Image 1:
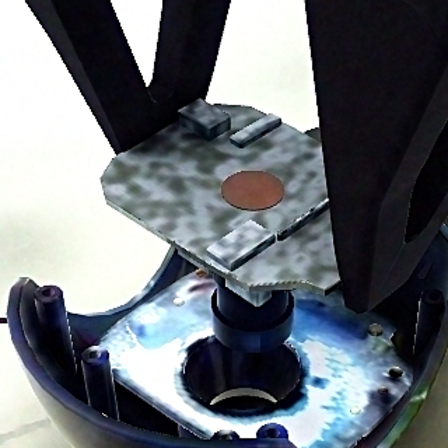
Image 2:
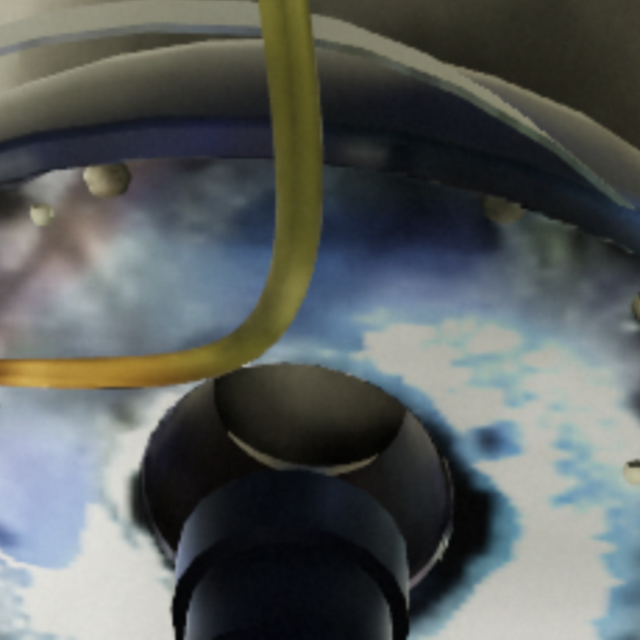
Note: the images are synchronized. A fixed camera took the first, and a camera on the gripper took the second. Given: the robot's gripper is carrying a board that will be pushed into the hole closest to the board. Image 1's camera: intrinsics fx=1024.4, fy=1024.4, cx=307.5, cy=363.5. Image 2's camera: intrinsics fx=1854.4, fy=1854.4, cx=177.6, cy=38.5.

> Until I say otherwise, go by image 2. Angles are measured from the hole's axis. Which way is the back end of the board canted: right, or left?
It's canted right.
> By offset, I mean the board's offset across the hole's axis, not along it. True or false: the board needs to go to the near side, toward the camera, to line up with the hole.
False
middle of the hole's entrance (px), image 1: x=242, y=367
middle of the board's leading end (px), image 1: x=252, y=325
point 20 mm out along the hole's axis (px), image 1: x=240, y=291
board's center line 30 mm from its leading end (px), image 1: x=252, y=205
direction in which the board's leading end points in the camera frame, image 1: [-0.04, 0.68, 0.74]
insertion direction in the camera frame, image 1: [-0.02, 0.73, 0.69]
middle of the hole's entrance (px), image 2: x=295, y=498
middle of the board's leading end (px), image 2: x=292, y=556
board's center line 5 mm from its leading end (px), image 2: x=290, y=605
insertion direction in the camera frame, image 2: [0.14, -0.39, 0.91]
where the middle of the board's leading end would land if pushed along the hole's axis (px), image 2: x=304, y=471
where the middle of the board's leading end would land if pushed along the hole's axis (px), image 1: x=253, y=362
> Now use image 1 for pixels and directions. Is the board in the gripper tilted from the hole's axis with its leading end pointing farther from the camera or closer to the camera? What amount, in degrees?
farther, 4°
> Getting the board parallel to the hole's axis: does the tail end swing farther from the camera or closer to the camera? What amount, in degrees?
farther, 4°
